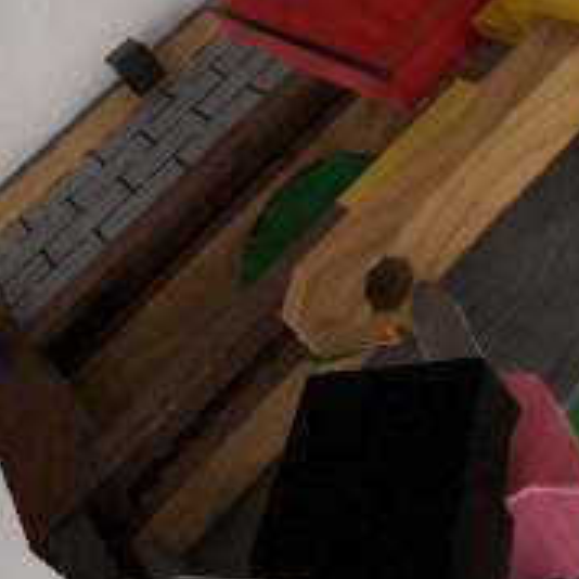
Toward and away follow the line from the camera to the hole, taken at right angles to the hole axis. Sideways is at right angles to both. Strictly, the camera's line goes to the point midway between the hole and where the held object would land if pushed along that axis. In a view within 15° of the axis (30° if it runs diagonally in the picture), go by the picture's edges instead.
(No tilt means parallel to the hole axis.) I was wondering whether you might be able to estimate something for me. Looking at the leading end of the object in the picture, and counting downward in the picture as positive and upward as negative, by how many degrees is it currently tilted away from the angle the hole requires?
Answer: -21.8°
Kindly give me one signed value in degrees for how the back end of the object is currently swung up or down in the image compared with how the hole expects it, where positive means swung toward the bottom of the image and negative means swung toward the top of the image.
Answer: +21.8°
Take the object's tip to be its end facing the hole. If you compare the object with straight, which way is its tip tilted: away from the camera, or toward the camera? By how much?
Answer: Away from the camera, 6.3 degrees
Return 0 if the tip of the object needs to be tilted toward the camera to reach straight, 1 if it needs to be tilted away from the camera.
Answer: 0
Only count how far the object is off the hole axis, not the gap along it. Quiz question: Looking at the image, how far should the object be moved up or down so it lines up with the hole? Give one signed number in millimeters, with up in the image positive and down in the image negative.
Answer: -1.7 mm
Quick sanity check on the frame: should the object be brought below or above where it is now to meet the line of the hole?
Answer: Below
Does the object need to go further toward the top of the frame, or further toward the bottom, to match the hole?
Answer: Further toward the bottom
